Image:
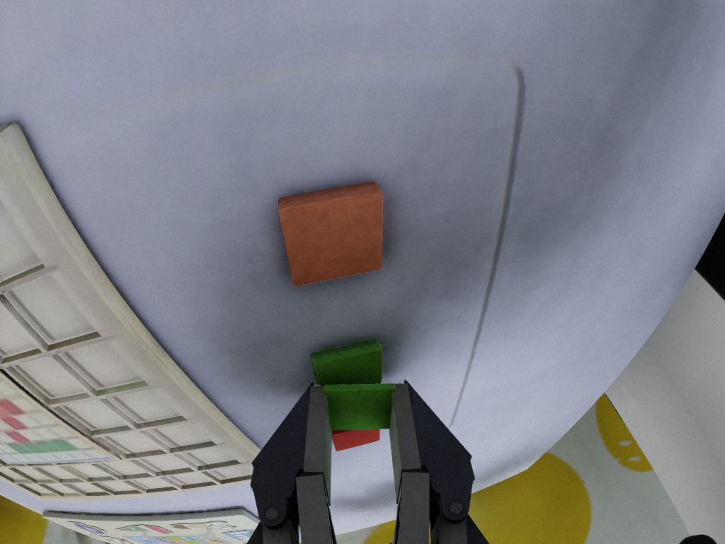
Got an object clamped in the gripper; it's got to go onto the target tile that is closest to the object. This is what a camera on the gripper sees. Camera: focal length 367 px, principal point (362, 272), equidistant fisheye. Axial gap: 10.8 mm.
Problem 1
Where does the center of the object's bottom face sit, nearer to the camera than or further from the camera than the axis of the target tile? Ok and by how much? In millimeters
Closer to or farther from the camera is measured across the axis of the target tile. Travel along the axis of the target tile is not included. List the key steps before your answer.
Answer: Leading end at (359, 405), target tile at (350, 375)
Gap along the axis ≈ 10.8 mm
Pushed straight on, it lands at (352, 382)
Its miss has a component of 7.3 px further from the camera
Scale that way ≈ 1.28 px/mm
Offset = 7.3 / 1.28 = 5.7 mm
Answer: further, 5.7 mm
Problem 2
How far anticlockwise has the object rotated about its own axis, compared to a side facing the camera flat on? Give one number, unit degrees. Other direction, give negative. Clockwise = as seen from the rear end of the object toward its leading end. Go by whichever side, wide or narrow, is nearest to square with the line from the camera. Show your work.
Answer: Across its leading end, its midline runs from (325, 405) to (392, 404)
Square to the camera, that would run from (325, 406) to (392, 403)
So it's rolled about 2° clockwise
Answer: -2
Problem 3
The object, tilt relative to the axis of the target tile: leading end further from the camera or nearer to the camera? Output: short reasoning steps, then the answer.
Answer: If it were straight, the object would be seen about 64° from end-on
It's seen about 52° from end-on
Its rear end leans 64 - 52 = 12° nearer to the camera, so its leading end points further from the camera
Answer: further
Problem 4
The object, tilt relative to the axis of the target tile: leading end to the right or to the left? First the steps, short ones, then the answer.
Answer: Leading end at (359, 405)
10 mm back along its center line: (360, 426)
If it were straight, that would be at (366, 428)
The difference has a component of 5.2 px to the left
At about 2.72 px/mm, that's 5.2 / 2.72 = 1.9 mm
Its rear end leans asin(1.9 / 10) = 11° that way, so its leading end points to the right
Answer: right
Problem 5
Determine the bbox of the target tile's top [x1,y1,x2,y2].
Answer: [313, 348, 383, 398]
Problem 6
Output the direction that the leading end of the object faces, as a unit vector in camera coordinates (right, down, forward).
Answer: [-0.04, -0.52, 0.86]
